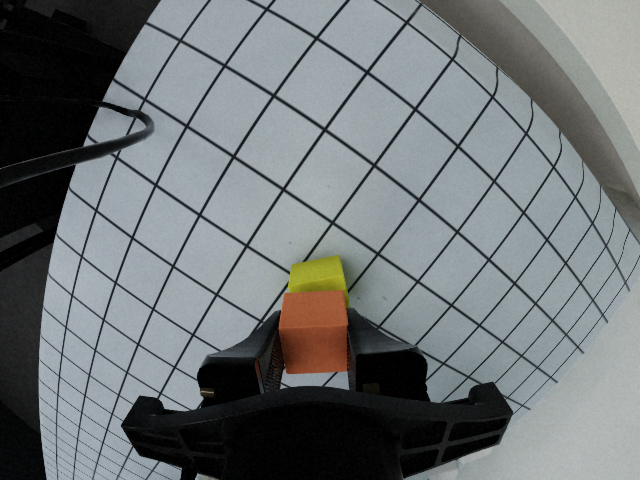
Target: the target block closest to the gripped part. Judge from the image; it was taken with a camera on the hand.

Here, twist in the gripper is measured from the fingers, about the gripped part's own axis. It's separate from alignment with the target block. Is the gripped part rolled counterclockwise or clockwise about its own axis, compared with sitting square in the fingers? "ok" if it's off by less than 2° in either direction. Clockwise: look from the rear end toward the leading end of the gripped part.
ok
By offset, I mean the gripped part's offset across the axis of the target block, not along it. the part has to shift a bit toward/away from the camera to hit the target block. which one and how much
toward, 3.5 mm
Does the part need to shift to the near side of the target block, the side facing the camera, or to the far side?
near
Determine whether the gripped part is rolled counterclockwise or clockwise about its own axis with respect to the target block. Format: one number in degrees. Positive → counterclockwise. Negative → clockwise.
-9
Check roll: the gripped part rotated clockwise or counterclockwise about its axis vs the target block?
clockwise
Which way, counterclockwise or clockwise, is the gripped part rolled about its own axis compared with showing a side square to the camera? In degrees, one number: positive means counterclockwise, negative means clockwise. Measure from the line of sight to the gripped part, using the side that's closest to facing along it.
4
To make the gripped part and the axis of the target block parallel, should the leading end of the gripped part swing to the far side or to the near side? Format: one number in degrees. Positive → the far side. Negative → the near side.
5
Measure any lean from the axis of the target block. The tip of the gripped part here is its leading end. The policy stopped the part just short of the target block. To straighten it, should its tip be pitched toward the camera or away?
Its tip should be pitched away from the camera.
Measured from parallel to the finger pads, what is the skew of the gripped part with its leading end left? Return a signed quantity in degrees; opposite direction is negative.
0
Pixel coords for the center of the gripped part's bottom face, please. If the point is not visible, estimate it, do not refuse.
[315, 314]
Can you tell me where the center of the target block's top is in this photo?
[321, 305]
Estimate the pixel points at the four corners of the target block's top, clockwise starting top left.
[287, 286], [344, 274], [353, 322], [301, 333]
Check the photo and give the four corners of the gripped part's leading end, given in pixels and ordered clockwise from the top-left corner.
[283, 292], [343, 289], [344, 333], [289, 336]
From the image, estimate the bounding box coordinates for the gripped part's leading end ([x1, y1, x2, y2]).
[283, 289, 344, 336]
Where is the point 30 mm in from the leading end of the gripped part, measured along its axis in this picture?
[315, 347]
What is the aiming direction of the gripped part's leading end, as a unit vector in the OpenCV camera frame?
[-0.01, -0.39, 0.92]
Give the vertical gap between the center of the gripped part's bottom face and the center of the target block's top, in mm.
4.5 mm
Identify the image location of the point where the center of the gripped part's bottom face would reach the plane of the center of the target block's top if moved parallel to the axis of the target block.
[315, 310]
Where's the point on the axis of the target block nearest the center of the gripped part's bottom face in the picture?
[321, 309]
